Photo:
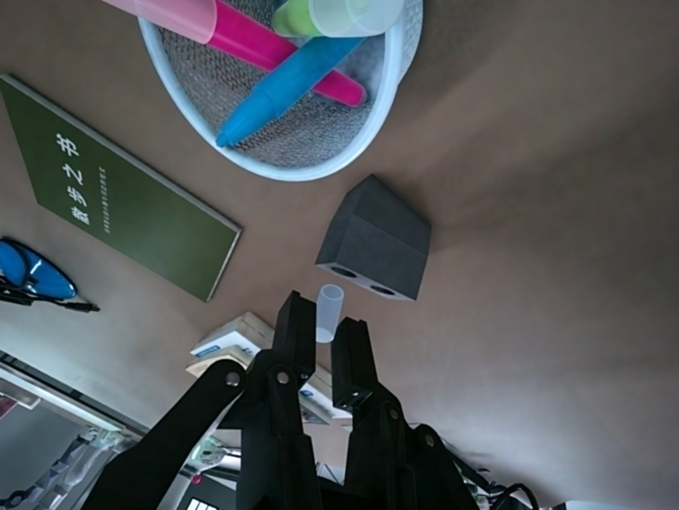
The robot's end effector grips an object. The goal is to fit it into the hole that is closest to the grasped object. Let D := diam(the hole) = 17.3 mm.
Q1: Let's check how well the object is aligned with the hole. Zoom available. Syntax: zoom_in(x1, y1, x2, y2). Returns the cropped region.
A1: zoom_in(260, 250, 380, 370)
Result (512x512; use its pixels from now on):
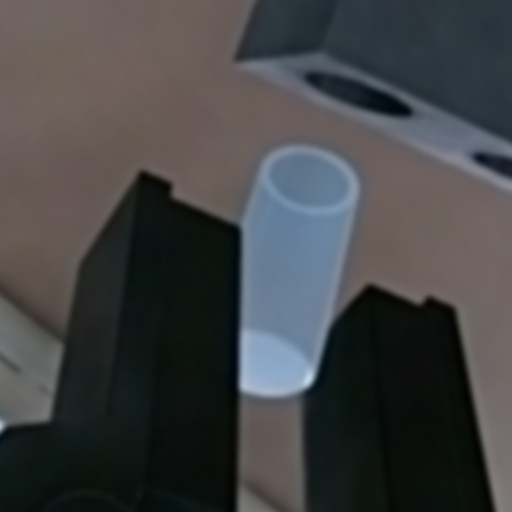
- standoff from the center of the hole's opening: 13.7 mm
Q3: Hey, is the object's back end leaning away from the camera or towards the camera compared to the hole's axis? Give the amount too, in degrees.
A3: towards, 32 degrees
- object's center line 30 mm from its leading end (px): [262, 349]
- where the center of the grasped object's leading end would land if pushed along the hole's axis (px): [338, 97]
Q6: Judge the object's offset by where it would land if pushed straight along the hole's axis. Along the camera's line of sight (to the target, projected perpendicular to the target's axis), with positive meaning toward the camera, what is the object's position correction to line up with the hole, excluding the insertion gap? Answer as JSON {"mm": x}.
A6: {"mm": 6.6}
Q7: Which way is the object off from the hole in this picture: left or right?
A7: left
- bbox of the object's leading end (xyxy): [259, 146, 359, 214]
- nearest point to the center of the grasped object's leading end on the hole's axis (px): [328, 181]
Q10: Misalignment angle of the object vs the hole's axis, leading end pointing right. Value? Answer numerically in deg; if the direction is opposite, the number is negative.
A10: -3
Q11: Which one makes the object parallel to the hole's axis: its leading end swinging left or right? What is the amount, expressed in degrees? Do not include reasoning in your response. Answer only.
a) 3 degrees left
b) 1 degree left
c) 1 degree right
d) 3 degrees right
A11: d
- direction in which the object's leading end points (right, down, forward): [0.19, -0.66, 0.73]
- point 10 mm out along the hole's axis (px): [336, 158]
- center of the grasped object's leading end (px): [309, 181]
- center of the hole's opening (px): [358, 95]
